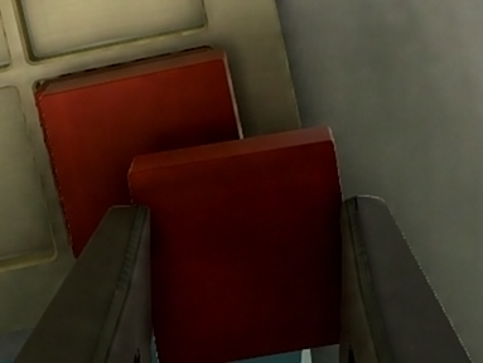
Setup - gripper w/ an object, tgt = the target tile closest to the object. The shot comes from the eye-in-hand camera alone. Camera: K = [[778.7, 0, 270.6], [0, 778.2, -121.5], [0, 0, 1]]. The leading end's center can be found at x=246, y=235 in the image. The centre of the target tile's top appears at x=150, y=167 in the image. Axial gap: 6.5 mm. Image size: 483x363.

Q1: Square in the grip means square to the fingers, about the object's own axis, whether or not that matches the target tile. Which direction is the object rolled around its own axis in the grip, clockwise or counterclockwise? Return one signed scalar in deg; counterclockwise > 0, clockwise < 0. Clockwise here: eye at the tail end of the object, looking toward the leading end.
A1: 9
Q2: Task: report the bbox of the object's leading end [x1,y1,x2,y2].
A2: [133, 123, 358, 346]
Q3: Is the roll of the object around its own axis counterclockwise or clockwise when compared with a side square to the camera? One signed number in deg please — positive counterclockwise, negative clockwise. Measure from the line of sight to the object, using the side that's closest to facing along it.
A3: 10
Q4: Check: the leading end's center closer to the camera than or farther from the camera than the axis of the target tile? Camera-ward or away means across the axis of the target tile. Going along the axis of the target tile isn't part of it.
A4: Farther
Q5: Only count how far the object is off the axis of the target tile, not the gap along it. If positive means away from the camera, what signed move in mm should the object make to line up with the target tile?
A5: -4.5 mm
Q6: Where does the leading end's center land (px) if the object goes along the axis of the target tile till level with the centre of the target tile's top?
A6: x=246, y=210
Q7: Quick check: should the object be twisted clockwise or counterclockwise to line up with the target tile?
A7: counterclockwise
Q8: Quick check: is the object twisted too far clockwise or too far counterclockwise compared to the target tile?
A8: clockwise
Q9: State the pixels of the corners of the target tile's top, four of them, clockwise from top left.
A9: x=37, y=96, x=224, y=57, x=261, y=236, x=78, y=275
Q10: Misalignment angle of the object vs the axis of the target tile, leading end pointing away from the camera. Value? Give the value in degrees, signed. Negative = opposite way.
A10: 1
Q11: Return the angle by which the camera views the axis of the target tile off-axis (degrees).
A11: 25
